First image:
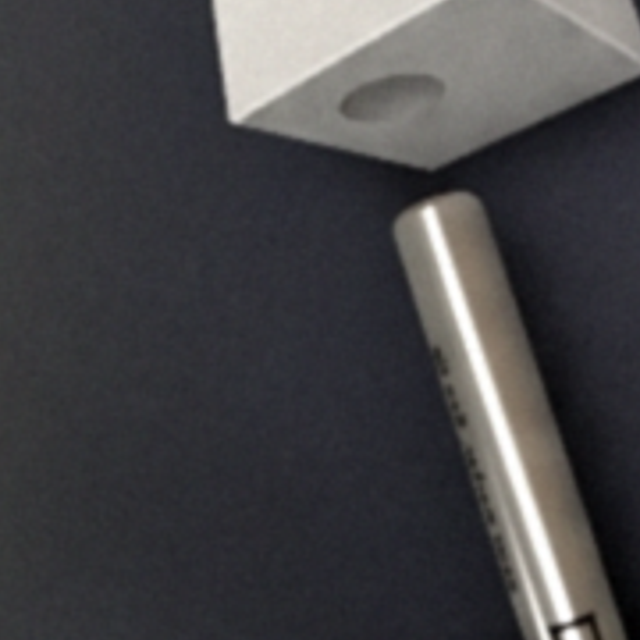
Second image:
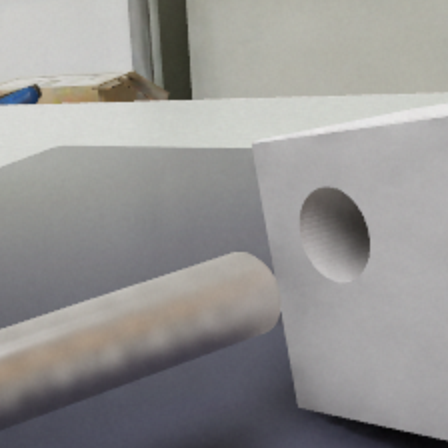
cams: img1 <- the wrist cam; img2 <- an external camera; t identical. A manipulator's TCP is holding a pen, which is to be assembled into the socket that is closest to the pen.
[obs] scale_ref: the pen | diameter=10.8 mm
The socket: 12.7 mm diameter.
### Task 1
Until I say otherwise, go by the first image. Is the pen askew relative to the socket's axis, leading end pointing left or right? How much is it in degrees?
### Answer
left, 5°

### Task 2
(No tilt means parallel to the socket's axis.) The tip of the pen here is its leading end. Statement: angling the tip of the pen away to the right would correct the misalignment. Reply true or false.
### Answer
true

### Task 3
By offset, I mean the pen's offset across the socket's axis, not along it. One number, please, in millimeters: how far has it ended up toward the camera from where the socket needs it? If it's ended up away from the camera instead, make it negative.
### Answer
-4.3 mm
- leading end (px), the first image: (434, 208)
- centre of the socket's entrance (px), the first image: (392, 99)
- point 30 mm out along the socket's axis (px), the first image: (448, 349)
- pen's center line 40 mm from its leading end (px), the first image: (543, 540)
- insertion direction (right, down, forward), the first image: [-0.21, -0.94, 0.28]
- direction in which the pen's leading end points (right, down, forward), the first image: [-0.30, -0.91, 0.28]
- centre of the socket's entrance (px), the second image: (333, 234)
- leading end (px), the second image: (254, 290)
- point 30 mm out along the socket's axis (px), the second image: (136, 282)
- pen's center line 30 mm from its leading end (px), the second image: (58, 359)
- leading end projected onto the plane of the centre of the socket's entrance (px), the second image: (335, 269)
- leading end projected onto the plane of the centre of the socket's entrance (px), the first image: (412, 109)
